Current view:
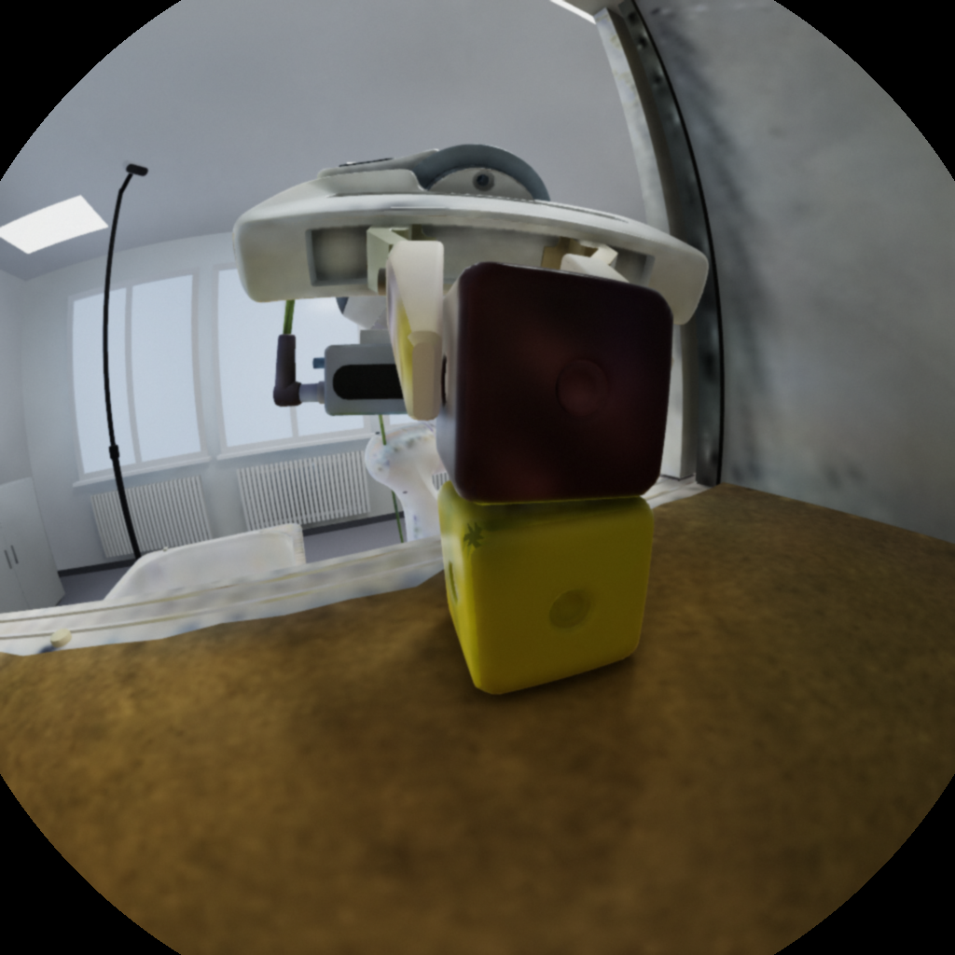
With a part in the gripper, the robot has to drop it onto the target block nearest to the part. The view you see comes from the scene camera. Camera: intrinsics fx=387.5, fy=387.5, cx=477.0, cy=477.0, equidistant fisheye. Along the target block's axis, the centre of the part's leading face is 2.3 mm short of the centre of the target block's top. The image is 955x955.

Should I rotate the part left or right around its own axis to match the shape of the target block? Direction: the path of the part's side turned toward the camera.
Right
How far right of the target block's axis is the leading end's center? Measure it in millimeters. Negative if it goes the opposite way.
0
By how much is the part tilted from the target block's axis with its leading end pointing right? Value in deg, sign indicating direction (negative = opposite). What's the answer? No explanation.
-5
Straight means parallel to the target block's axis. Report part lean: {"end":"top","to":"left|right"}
{"end":"top","to":"right"}
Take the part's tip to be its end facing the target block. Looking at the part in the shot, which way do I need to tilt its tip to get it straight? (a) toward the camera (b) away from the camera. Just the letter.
a
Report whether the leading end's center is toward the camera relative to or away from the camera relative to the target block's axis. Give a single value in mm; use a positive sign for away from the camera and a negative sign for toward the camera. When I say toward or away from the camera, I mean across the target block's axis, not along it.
0
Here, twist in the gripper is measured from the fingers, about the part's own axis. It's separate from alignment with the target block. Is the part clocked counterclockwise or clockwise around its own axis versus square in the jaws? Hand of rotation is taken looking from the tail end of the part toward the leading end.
Counterclockwise
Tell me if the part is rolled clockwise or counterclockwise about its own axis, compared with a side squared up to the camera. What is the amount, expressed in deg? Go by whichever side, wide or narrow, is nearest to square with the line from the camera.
21° counterclockwise
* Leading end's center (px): (534, 475)
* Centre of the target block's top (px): (536, 486)
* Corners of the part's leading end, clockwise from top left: (436, 457), (576, 455), (659, 500), (460, 511)
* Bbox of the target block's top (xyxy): [439, 463, 657, 526]
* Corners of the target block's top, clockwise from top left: (439, 476), (573, 463), (657, 499), (471, 526)
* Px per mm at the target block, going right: 5.1
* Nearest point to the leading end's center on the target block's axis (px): (536, 475)
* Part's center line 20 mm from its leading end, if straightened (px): (532, 371)
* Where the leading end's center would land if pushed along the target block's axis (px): (534, 486)
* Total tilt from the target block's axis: 5°
